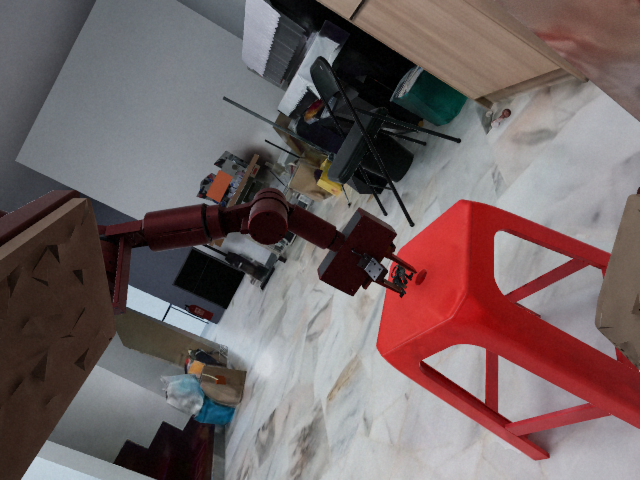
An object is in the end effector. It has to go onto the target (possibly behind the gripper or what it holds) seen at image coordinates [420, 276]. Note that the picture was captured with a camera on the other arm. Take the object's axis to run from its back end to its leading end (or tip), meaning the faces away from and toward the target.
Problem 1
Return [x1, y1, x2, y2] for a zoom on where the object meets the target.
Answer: [220, 90, 560, 430]
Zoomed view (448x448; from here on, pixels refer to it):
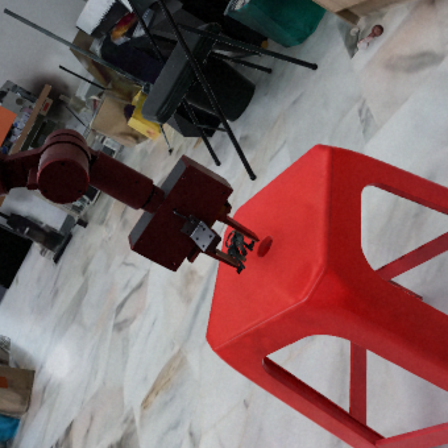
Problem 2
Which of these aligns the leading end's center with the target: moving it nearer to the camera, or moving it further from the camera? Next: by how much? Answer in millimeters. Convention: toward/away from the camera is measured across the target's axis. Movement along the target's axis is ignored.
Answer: Can't tell exactly from this view: probably between 11.0 mm further and 30.0 mm further. I'd look again from closer, or from another side.
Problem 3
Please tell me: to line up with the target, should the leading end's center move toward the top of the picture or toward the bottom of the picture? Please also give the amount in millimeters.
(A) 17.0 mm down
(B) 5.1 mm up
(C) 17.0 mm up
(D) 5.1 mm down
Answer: C
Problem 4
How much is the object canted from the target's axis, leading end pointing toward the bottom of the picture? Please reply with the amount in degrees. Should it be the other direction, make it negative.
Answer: 1.8
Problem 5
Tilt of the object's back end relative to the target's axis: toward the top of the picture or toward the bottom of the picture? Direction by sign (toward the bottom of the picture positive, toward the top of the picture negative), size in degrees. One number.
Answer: -1.8
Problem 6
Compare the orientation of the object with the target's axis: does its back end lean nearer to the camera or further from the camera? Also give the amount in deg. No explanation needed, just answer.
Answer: 3.1° nearer
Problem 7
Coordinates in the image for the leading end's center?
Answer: [242, 247]
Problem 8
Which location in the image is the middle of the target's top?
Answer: [264, 246]
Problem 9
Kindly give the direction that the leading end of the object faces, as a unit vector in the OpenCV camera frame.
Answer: [0.84, 0.47, 0.27]
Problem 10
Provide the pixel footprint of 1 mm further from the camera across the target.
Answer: 0.3
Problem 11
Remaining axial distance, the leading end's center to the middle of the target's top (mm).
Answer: 37.6 mm
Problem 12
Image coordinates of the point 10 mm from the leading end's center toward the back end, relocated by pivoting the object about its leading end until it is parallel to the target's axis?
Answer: [236, 244]
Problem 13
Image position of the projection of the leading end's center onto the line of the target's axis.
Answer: [243, 235]
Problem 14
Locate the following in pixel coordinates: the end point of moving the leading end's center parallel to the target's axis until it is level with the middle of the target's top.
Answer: [263, 258]
